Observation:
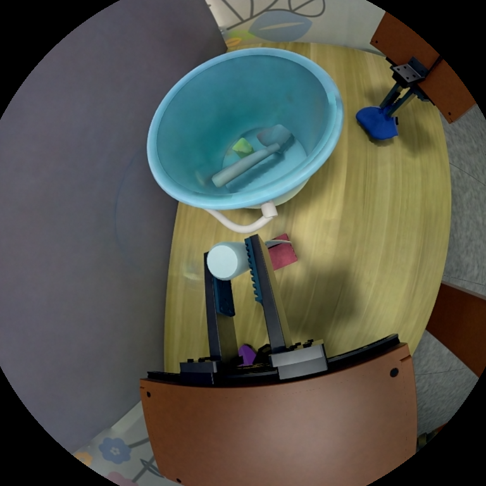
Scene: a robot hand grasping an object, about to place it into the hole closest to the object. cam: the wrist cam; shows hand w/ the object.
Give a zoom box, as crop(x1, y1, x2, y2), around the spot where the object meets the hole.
crop(220, 190, 320, 290)
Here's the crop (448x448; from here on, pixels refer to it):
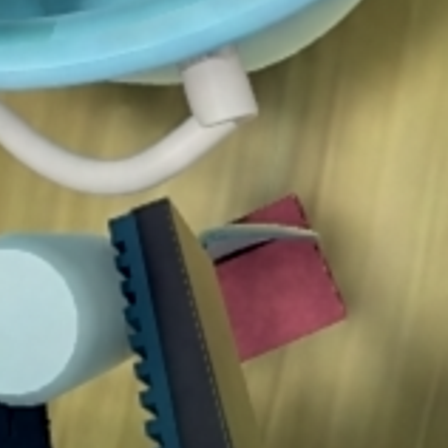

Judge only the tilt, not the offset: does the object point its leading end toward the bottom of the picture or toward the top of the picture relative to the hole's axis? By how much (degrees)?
Down, 2.1 deg

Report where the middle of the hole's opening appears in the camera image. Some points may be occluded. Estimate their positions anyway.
[217, 255]

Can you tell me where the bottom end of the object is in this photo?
[222, 253]

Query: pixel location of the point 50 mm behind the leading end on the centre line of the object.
[197, 256]

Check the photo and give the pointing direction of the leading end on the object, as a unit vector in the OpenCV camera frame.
[0.28, 0.00, 0.96]

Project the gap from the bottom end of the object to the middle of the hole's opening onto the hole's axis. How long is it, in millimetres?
Unclear when looking along the axis: probably 0 to 6 mm. A side view would settle it.

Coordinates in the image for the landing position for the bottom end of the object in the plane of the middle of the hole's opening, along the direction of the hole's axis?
[222, 253]

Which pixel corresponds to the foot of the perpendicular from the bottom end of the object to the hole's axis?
[217, 255]
